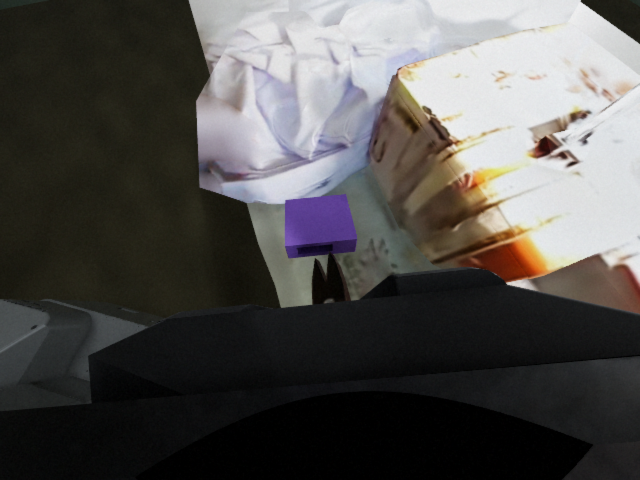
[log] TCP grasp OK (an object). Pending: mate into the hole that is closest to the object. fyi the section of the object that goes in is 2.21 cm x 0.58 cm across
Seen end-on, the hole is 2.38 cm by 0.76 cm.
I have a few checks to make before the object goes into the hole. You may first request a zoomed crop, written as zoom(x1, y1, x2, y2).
zoom(270, 210, 370, 310)
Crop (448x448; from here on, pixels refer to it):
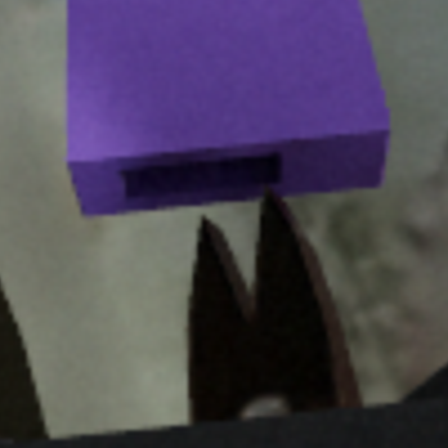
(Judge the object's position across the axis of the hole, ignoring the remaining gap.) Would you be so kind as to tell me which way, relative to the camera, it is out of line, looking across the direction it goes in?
Away from the camera
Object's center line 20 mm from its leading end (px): (259, 327)
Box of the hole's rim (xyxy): [118, 153, 281, 198]
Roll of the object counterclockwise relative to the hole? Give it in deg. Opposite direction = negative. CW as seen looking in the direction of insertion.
30
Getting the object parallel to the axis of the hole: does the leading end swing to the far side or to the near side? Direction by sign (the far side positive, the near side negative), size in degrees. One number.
0
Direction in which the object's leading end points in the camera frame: [-0.10, -0.78, 0.62]
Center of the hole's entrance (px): (201, 176)
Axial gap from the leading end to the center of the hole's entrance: 3.7 mm
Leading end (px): (243, 205)
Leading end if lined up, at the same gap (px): (203, 197)
